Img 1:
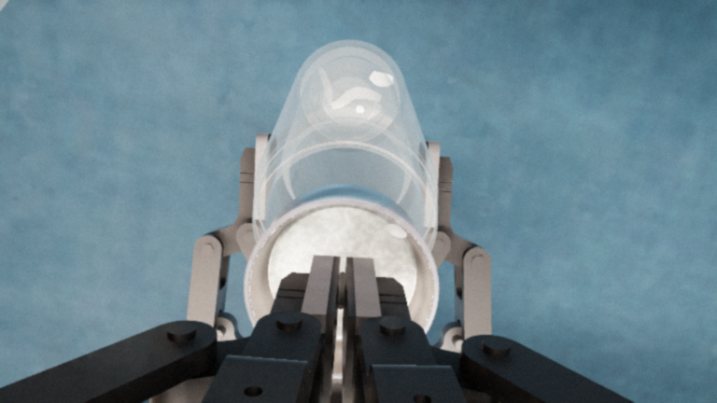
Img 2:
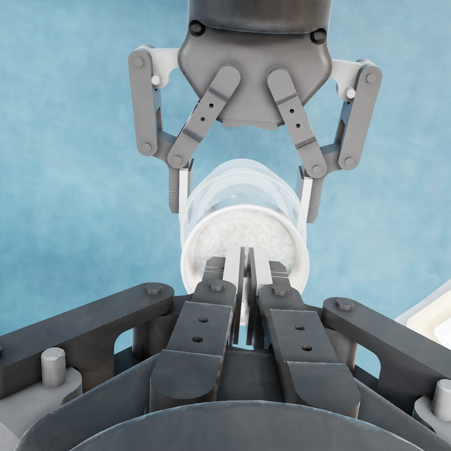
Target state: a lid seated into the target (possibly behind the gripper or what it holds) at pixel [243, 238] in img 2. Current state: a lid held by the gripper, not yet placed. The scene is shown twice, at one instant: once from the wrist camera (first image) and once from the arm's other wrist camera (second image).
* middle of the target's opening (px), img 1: [345, 225]
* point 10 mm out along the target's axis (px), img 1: [344, 239]
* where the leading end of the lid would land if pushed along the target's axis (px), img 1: [344, 224]

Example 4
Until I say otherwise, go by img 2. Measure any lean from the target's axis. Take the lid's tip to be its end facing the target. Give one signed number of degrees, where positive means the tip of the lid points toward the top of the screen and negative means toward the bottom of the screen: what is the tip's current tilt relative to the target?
8

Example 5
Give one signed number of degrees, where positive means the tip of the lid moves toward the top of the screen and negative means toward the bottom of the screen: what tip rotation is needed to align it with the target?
-8
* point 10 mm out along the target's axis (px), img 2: [243, 242]
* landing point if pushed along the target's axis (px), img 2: [243, 239]
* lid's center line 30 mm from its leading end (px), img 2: [244, 275]
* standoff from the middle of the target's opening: 25 mm
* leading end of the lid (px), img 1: [343, 262]
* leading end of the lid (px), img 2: [244, 249]
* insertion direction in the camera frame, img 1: [0.00, -0.40, 0.92]
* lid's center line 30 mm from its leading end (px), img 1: [340, 306]
